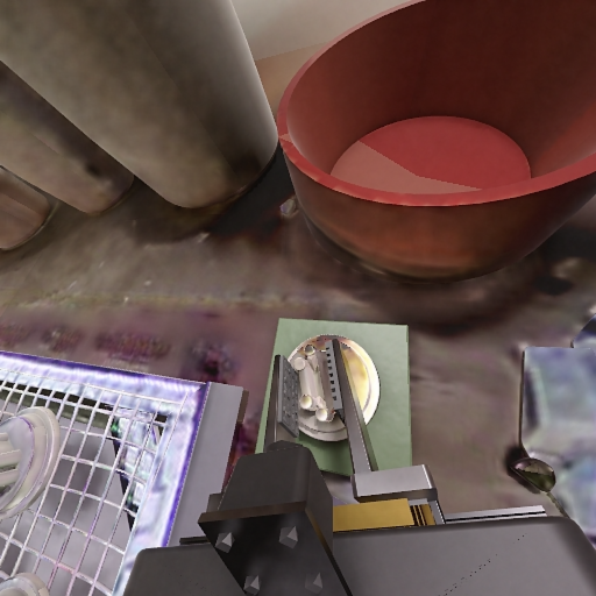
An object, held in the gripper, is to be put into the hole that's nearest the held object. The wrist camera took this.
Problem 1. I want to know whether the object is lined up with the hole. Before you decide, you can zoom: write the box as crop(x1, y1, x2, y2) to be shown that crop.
crop(260, 290, 430, 460)
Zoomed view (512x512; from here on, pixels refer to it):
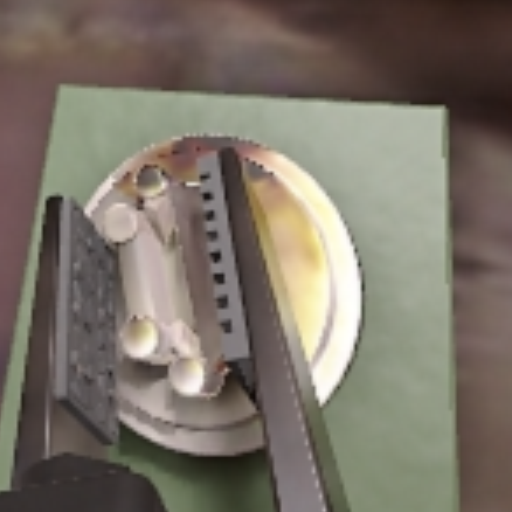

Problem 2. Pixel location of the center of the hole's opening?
x=213, y=284

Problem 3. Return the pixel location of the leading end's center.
x=206, y=283

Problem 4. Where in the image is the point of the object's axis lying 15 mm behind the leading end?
x=189, y=275

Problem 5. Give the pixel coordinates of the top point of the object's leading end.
x=199, y=139

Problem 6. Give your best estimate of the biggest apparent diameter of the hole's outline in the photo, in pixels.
308

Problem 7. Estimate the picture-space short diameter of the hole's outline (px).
287

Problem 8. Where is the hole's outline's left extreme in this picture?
x=75, y=287

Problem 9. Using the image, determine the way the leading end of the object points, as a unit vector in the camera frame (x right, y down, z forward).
[0.34, 0.41, 0.85]

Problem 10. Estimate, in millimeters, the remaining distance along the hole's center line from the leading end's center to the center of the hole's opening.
Can't tell exactly from nearly end-on: about 5 to 26 mm. A side view would settle it.

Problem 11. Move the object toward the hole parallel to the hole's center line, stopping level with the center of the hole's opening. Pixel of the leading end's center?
x=214, y=288

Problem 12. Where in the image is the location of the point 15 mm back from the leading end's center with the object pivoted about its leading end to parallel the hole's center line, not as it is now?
x=195, y=277

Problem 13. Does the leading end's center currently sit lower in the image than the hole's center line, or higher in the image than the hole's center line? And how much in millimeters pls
1.0 mm lower

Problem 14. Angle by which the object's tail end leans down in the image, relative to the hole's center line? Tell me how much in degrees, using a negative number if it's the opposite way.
-1.2
